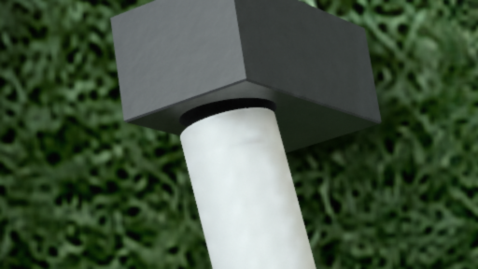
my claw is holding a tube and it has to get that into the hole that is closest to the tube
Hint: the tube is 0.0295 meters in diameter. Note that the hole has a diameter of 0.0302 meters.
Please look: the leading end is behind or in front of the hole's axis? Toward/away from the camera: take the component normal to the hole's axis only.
in front
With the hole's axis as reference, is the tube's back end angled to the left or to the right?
right
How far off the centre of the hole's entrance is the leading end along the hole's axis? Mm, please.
4.2 mm
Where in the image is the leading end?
[227, 125]
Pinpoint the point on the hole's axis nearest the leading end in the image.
[229, 127]
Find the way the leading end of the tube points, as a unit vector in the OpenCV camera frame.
[-0.24, -0.93, 0.26]
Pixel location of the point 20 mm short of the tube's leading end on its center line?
[243, 187]
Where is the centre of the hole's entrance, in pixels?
[227, 113]
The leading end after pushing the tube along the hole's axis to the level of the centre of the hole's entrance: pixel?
[225, 111]
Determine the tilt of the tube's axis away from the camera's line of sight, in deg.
74°
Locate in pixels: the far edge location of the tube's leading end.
[229, 137]
